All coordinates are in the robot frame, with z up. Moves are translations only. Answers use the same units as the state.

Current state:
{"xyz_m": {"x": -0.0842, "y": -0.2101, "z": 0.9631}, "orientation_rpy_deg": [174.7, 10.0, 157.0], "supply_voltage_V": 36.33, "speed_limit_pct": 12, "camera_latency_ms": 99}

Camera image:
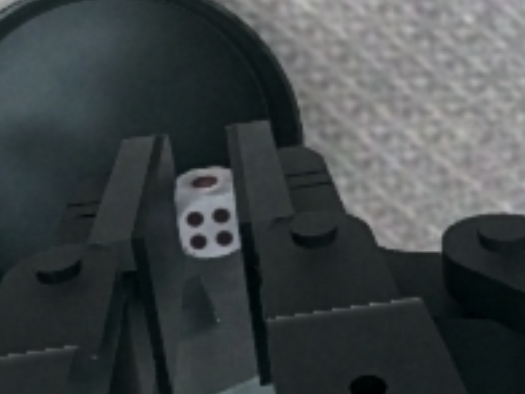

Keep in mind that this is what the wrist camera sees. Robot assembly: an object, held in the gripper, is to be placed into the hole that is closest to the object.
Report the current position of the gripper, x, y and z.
{"x": -0.0842, "y": -0.2101, "z": 0.9631}
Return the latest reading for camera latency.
99 ms
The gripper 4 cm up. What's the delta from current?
{"x": 0.0000, "y": 0.0000, "z": 0.0400}
